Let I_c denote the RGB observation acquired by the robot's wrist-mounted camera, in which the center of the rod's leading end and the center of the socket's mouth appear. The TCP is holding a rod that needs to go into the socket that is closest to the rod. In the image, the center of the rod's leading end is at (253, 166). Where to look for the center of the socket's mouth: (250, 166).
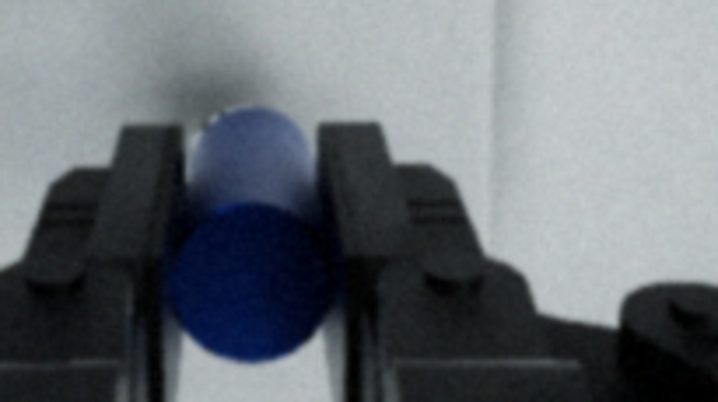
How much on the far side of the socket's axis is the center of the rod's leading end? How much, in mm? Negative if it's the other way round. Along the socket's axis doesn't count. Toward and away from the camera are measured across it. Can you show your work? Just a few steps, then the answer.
Leading end at (253, 166), socket at (250, 166)
Gap along the axis ≈ 10.1 mm
Pushed straight in, it lands at (258, 142)
Its miss has a component of 24.7 px nearer to the camera
Scale that way ≈ 6.85 px/mm
Offset = 24.7 / 6.85 = 3.6 mm
Final answer: -3.6
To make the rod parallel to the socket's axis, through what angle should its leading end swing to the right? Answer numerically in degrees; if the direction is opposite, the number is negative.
2
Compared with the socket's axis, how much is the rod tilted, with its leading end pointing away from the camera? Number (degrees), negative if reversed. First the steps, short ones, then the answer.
Leading end at (253, 166)
30 mm back along its center line: (251, 229)
If it were straight, that would be at (234, 253)
The difference has a component of 26.8 px nearer to the camera
At about 8.49 px/mm, that's 26.8 / 8.49 = 3.2 mm
Its tail end leans asin(3.2 / 30) = 6° that way, so its leading end points further from the camera
Final answer: 6
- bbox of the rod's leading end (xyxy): [192, 106, 314, 225]
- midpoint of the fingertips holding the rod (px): (251, 229)
